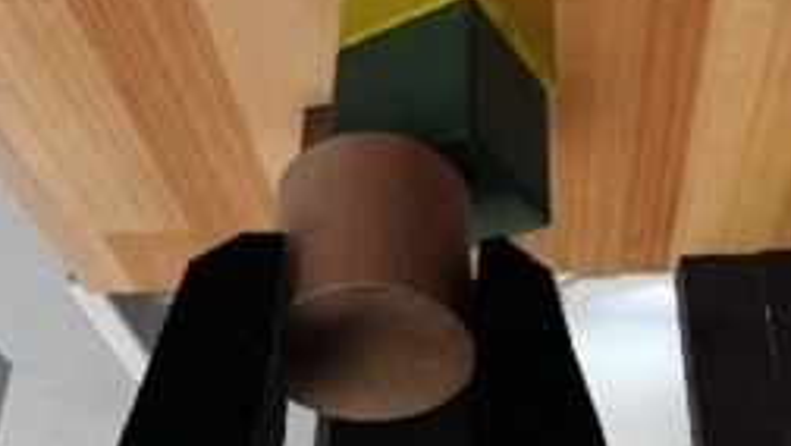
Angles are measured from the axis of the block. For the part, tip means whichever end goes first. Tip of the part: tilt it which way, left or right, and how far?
2° to the right

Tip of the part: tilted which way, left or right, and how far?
2° to the left

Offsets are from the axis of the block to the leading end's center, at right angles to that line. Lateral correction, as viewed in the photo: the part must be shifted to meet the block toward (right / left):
Right

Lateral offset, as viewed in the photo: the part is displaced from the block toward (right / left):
Left

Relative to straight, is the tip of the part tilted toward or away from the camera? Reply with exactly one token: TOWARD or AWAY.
AWAY

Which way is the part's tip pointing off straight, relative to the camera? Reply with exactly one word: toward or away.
away

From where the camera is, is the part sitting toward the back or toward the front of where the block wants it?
front

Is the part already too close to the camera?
Yes
